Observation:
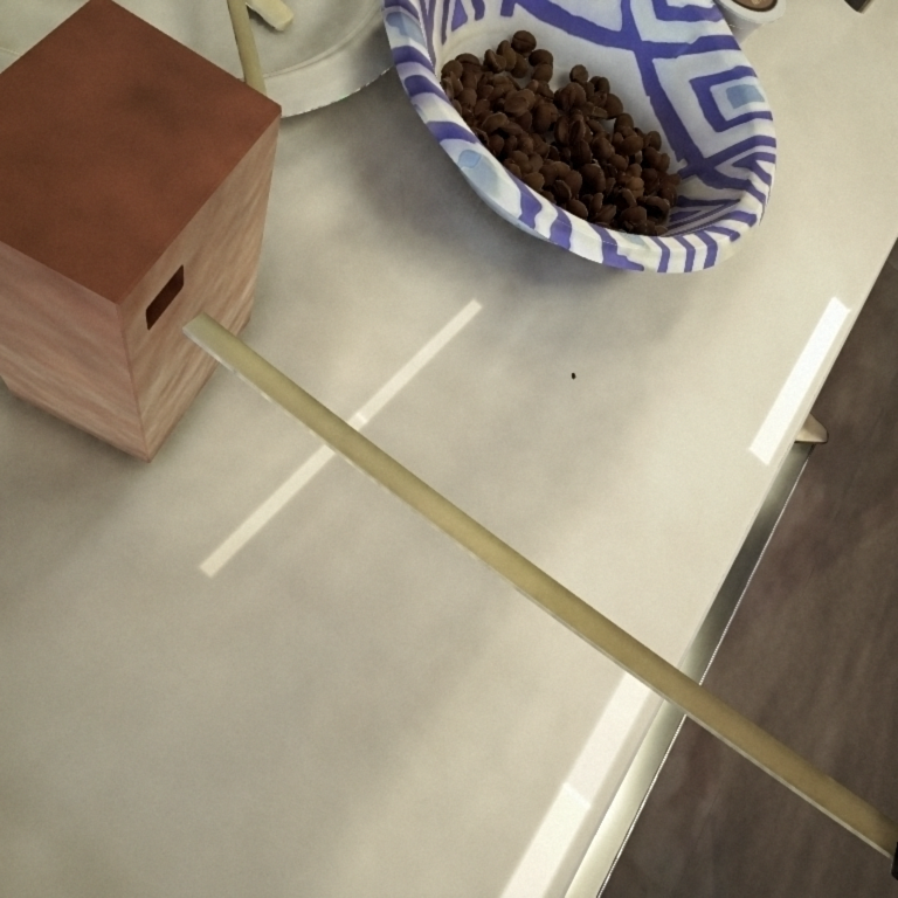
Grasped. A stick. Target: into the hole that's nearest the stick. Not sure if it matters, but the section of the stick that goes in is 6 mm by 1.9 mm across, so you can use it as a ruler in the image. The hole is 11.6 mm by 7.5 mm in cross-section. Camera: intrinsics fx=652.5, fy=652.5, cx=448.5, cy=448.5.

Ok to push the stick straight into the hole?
No. Swing the stick's rear end 6 deg toward the top of the picture and 13 deg to the far side, pivoting on its leading end. Then guide it straight in.

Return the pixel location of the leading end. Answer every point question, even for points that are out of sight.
(193, 322)

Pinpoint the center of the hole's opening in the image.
(165, 297)

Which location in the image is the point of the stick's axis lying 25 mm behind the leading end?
(303, 401)

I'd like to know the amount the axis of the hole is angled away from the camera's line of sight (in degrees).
73

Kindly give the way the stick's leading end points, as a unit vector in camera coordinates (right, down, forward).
[-0.81, -0.57, 0.07]

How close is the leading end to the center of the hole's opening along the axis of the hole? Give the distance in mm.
5.6 mm

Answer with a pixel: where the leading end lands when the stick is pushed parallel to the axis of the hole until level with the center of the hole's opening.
(164, 306)

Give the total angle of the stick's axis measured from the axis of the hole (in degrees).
15
